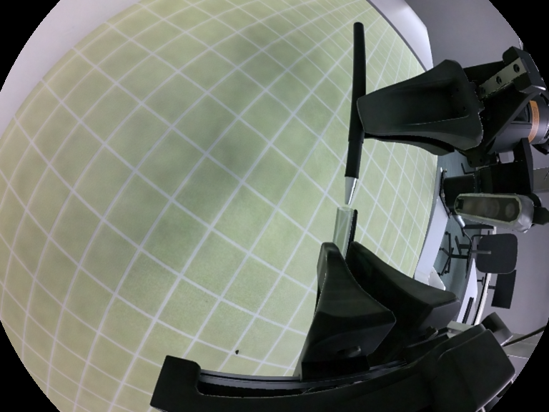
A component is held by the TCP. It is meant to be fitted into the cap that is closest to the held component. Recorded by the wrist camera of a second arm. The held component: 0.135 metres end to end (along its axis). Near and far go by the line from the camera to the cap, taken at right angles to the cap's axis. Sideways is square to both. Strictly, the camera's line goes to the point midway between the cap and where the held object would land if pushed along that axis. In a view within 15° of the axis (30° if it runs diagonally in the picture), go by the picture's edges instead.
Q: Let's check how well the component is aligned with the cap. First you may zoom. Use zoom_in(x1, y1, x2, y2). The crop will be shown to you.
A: zoom_in(300, 140, 400, 240)
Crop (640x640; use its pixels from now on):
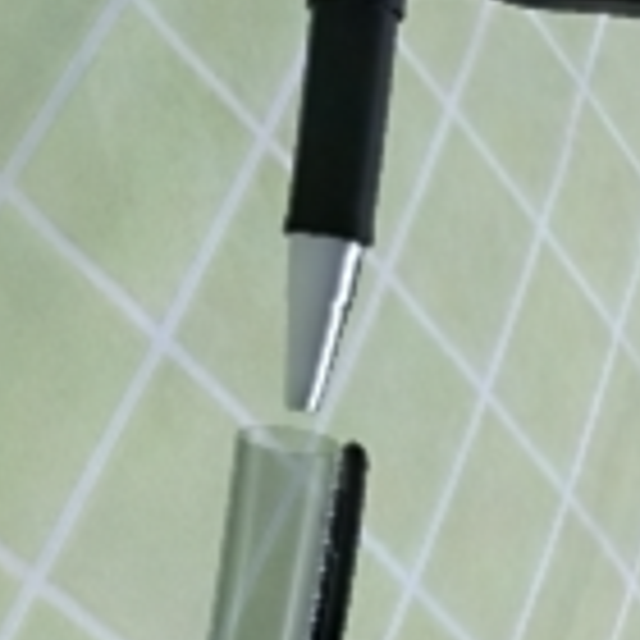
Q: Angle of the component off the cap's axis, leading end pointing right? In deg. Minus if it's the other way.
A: -2
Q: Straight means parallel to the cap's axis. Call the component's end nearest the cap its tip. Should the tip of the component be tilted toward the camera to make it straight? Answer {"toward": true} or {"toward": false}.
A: {"toward": false}
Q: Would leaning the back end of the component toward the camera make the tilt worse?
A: No
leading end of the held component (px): (300, 411)
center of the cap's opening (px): (288, 439)
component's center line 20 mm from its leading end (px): (334, 190)
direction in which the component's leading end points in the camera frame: [-0.15, 0.98, 0.10]
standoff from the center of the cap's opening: 2 mm
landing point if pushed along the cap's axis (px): (297, 436)
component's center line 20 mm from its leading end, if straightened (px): (326, 187)
